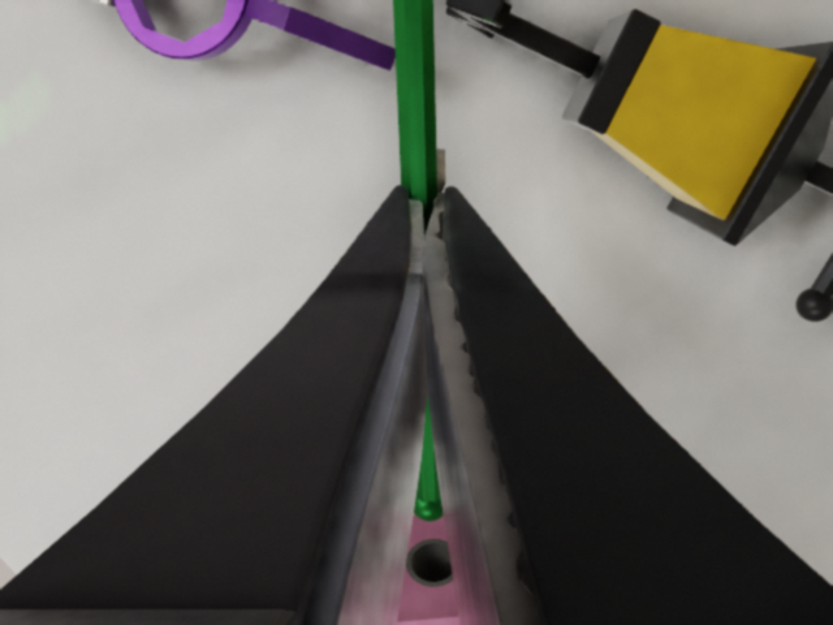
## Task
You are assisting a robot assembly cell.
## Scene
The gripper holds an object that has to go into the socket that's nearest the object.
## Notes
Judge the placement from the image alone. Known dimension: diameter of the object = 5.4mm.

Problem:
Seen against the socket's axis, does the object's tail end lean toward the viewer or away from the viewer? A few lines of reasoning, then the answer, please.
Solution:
If it were straight, the object would be seen about 38° from end-on
It's seen about 48° from end-on
Its tail end leans 48 - 38 = 10° away from the viewer, so its leading end points toward the viewer
Final answer: Away

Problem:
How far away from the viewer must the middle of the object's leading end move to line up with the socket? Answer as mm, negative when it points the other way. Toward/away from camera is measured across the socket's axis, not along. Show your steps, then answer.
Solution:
Leading end at (430, 516), socket at (433, 562)
Gap along the axis ≈ 6.7 mm
Pushed straight in, it lands at (431, 545)
Its miss has a component of 16.3 px away from the viewer
Scale that way ≈ 5.89 px/mm
Offset = 16.3 / 5.89 = 2.8 mm
Final answer: -2.8

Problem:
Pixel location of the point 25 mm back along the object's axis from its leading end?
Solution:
(425, 364)

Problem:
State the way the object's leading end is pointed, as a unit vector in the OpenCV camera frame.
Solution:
[0.03, 0.89, 0.46]

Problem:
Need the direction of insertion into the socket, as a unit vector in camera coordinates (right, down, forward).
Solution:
[0.04, 0.80, 0.60]

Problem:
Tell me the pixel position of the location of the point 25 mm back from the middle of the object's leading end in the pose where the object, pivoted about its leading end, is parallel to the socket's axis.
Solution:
(424, 384)

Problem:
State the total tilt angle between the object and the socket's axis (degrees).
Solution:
10
